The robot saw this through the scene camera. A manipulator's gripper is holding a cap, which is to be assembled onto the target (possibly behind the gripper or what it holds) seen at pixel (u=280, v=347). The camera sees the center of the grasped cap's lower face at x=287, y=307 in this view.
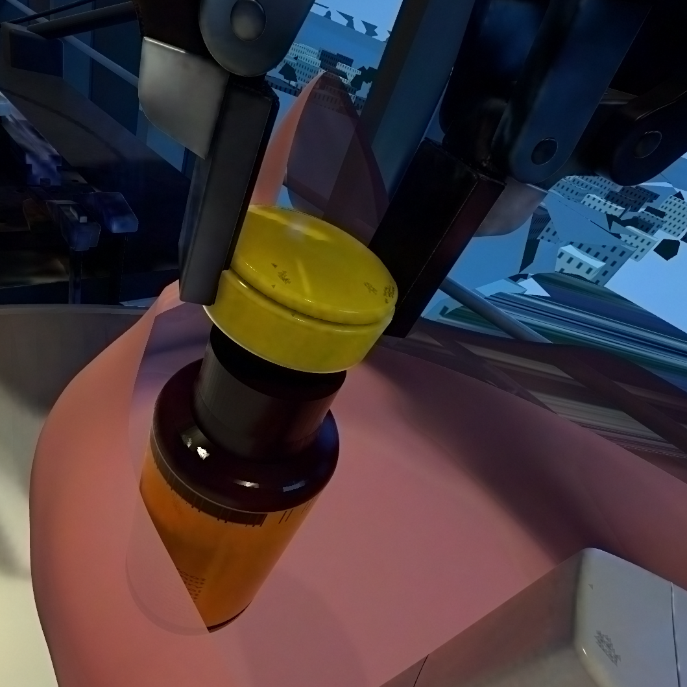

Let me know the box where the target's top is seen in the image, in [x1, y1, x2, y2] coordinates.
[210, 304, 347, 401]
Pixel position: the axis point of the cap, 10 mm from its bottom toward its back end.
x=304, y=270
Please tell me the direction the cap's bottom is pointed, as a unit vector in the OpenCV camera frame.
[-0.35, 0.74, 0.57]
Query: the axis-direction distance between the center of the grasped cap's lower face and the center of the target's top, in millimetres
8 mm
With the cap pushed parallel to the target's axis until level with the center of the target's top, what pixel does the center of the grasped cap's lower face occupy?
x=277, y=333
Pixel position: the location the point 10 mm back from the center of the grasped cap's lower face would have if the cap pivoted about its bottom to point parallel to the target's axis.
x=302, y=269
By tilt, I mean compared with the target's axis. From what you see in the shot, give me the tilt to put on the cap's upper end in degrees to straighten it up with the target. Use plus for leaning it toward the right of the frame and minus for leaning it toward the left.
-3.3°
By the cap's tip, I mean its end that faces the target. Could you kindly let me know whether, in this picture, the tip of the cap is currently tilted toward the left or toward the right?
The tip is tilted toward the left.
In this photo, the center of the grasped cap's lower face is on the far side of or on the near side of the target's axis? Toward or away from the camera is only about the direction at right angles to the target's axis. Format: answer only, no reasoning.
Far side
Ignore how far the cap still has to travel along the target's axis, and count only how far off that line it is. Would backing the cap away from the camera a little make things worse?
Yes
